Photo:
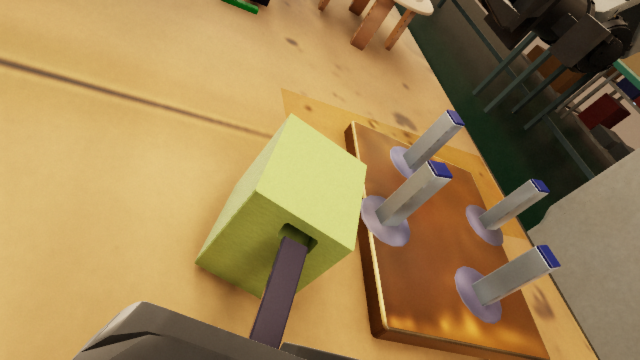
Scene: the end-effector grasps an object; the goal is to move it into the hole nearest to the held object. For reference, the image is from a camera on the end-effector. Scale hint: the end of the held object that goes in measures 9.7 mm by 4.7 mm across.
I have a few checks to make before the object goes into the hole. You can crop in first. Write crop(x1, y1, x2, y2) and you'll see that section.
crop(220, 180, 400, 360)
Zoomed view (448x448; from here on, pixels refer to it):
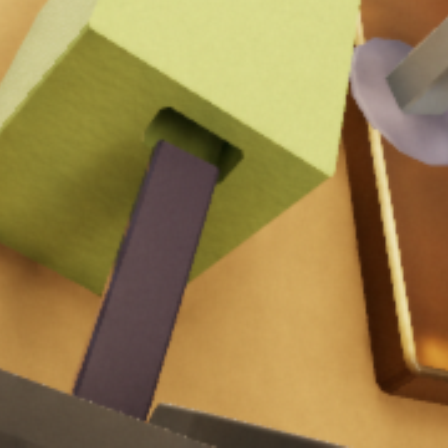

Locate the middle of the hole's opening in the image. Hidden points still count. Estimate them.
(191, 146)

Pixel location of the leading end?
(187, 156)

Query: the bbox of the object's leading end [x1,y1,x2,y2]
[154, 136, 220, 176]

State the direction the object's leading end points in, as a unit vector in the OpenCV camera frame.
[0.24, -0.76, 0.60]

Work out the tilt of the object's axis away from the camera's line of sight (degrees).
62.9°

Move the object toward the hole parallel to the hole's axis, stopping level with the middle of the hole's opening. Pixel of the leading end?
(193, 135)

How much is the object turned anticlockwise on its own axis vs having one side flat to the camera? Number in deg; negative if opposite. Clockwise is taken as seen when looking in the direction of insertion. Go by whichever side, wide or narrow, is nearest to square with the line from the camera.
-17.6

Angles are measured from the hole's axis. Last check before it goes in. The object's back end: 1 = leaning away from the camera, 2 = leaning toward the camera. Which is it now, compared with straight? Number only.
1

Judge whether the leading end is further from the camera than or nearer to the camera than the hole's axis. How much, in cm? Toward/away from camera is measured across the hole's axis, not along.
nearer, 0.24 cm
